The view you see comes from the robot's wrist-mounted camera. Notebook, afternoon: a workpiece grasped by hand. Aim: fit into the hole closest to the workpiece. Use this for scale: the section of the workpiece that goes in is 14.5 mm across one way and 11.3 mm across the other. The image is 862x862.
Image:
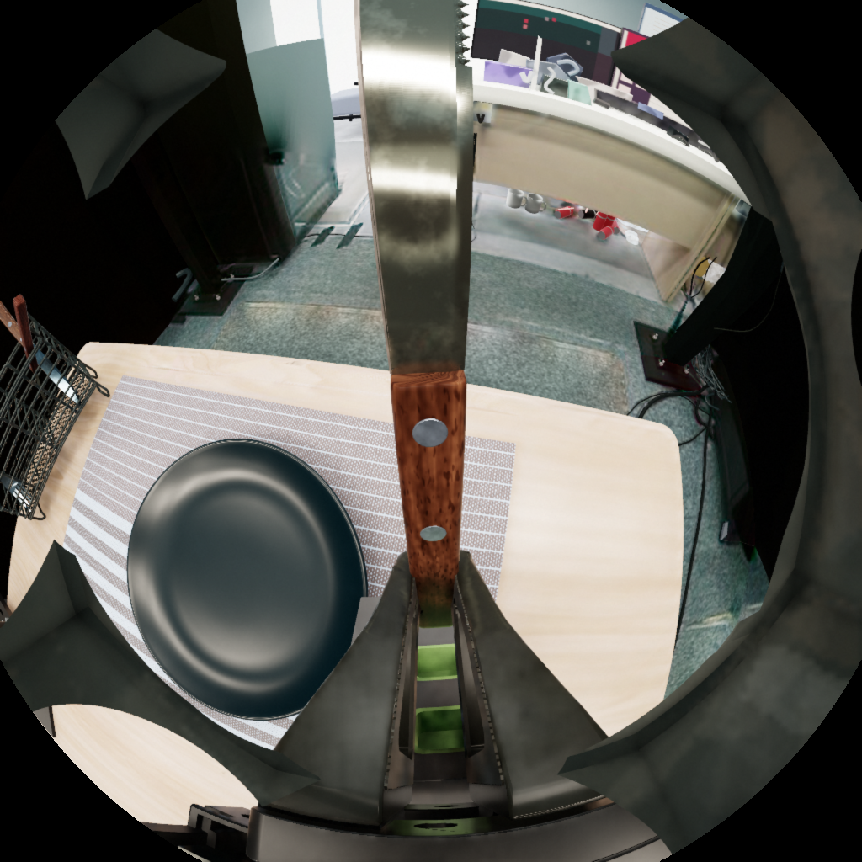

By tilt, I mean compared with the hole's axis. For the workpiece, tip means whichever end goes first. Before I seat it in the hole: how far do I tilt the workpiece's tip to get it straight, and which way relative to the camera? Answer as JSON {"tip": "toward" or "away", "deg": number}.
{"tip": "toward", "deg": 26.8}

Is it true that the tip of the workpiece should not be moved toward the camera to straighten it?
No

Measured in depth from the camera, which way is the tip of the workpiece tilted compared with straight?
Away from the camera

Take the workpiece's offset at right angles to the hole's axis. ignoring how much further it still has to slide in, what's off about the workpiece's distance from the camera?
it's too far
